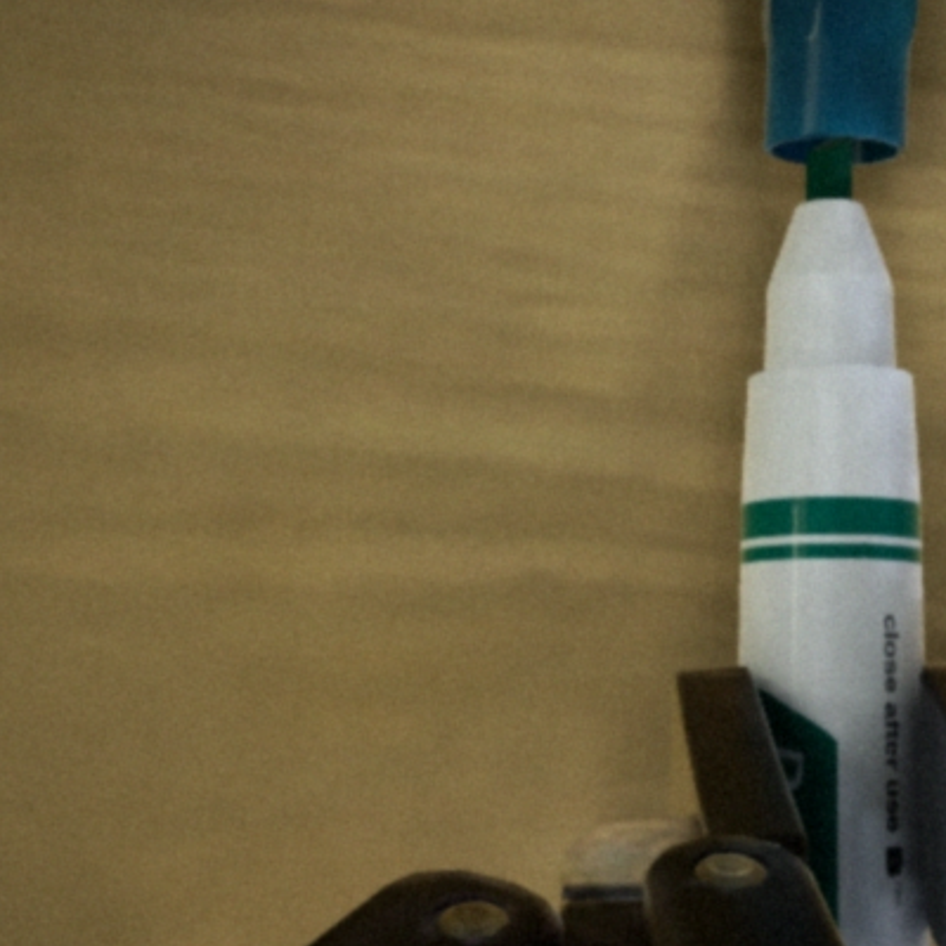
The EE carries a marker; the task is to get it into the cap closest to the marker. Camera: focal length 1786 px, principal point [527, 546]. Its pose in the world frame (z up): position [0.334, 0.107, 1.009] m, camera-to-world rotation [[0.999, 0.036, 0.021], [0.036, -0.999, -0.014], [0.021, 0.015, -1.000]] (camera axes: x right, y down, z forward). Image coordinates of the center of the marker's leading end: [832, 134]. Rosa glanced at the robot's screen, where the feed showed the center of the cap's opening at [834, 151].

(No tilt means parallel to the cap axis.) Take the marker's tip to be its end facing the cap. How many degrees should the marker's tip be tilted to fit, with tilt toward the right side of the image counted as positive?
2°
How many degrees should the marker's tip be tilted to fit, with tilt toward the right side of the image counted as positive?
2°
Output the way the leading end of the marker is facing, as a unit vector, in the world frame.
[-0.02, 0.99, -0.10]
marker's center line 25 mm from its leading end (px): [833, 385]
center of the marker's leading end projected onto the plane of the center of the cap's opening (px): [833, 129]
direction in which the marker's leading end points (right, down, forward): [0.01, -1.00, 0.09]
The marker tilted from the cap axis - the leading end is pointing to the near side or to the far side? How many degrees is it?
far side, 5°
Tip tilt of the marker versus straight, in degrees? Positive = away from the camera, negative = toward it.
+5°
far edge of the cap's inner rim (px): [833, 165]
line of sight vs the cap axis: 77°
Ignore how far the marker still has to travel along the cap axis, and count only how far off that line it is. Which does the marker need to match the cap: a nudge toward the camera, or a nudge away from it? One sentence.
It needs a nudge away from the camera.
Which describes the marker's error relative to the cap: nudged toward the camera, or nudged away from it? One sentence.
It's nudged toward the camera.
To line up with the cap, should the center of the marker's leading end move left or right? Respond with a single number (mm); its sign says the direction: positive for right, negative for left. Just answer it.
0.2
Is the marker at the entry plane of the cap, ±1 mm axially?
yes
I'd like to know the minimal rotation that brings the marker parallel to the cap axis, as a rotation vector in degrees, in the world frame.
[5, 0, -1]
